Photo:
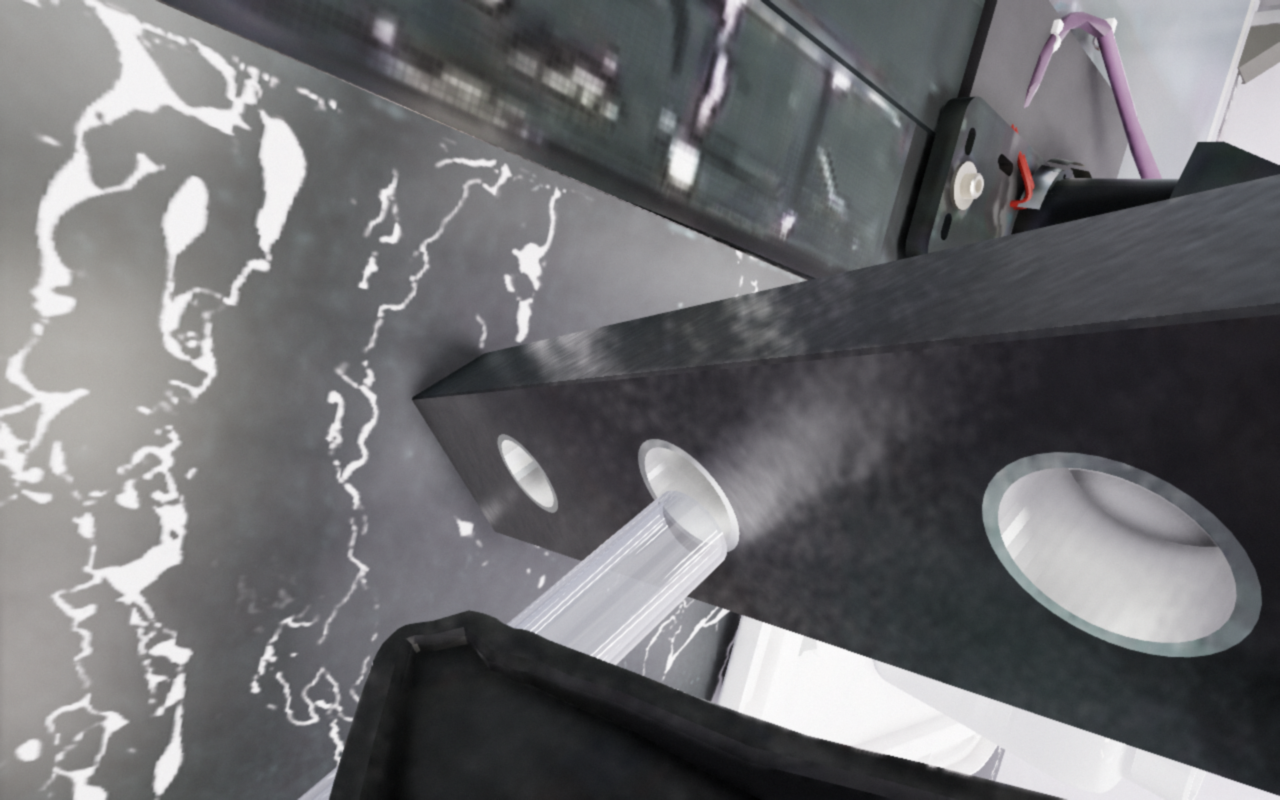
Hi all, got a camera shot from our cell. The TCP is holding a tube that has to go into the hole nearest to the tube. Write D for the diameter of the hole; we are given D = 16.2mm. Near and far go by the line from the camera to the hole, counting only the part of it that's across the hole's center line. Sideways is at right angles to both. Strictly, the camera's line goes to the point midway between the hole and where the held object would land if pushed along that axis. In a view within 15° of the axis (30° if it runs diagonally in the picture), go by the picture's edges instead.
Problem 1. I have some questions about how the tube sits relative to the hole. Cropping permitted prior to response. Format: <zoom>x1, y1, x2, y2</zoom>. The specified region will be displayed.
<zoom>520, 390, 870, 740</zoom>
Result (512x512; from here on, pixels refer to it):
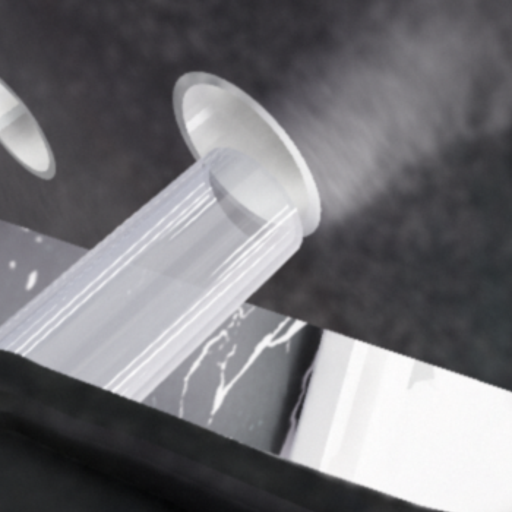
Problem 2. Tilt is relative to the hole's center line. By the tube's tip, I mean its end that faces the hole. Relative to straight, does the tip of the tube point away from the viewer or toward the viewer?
away
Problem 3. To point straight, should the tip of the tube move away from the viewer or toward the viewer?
toward
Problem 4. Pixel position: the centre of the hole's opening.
(243, 156)
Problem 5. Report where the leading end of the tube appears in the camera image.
(250, 202)
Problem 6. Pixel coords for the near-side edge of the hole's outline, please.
(272, 128)
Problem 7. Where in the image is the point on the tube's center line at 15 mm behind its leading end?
(138, 303)
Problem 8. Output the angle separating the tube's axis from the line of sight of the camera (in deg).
60
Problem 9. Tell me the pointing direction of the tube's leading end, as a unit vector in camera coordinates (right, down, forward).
[0.68, -0.49, 0.55]
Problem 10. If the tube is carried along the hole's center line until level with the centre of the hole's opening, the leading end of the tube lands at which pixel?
(265, 189)
